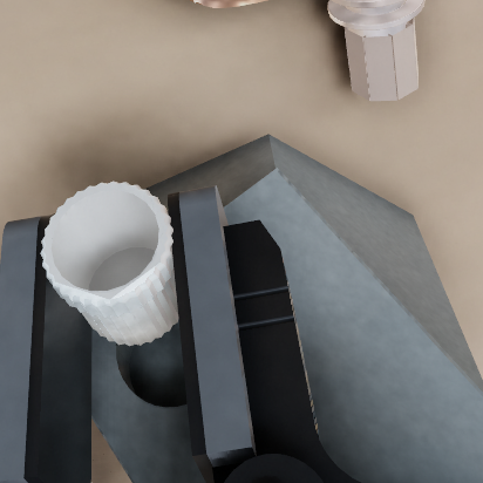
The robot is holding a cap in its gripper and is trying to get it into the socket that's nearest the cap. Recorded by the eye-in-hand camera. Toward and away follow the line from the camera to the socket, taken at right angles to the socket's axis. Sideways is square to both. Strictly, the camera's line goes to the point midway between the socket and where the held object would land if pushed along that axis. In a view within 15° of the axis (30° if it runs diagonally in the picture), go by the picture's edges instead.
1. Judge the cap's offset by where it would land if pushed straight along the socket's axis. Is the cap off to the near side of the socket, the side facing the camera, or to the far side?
far

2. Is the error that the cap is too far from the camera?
Yes

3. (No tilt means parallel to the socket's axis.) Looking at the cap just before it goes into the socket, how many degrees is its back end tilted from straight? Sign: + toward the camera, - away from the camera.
-7°
